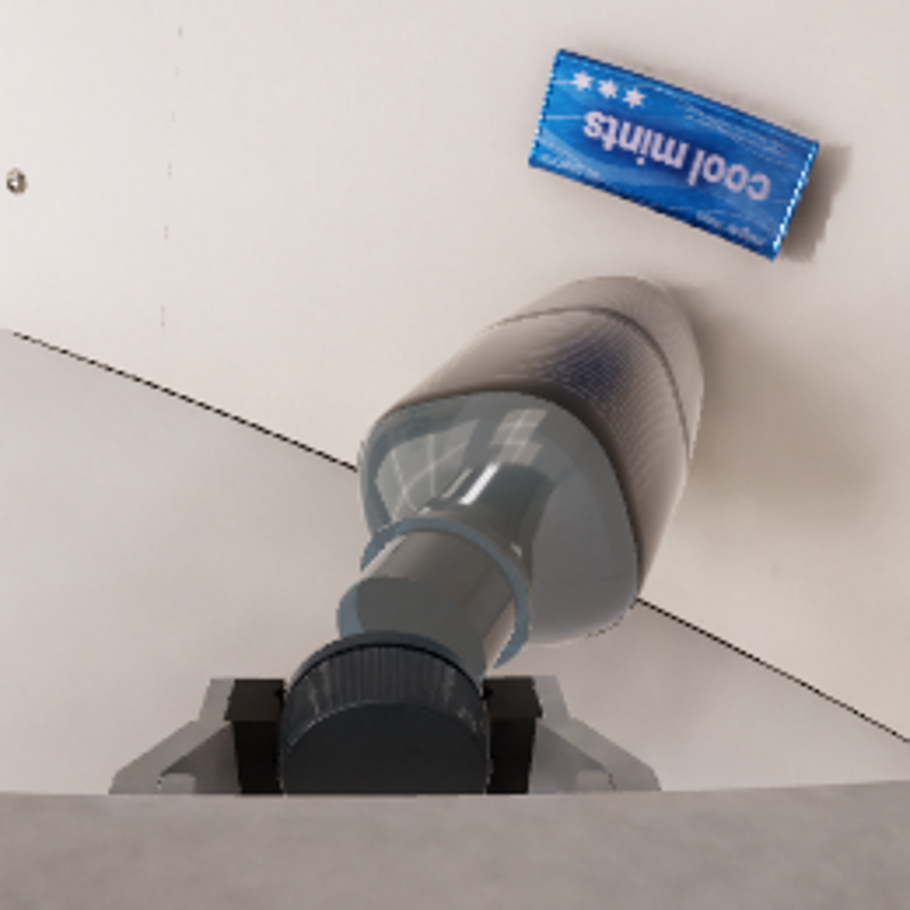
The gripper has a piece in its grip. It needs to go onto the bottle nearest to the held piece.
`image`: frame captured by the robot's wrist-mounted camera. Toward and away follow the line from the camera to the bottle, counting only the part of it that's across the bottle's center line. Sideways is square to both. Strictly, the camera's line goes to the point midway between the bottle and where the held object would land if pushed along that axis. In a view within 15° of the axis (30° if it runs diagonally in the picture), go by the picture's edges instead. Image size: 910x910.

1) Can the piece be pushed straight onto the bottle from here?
Not yet. Swing the piece's back end 22.0 deg left and 16.3 deg away from the camera, pivoting on its leading end. Shift the piece 4 mm left and 7 mm toward the camera. Then slide it straight on.
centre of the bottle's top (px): [409, 645]
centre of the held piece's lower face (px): [384, 712]
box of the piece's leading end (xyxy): [283, 630, 484, 782]
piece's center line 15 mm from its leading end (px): [384, 766]
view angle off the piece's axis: 41.2 deg
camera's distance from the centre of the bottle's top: 17.6 cm
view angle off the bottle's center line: 47.2 deg
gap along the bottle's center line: 12 mm
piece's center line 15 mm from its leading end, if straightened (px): [347, 765]
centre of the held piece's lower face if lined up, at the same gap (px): [381, 683]
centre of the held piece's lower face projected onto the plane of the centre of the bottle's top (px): [410, 673]
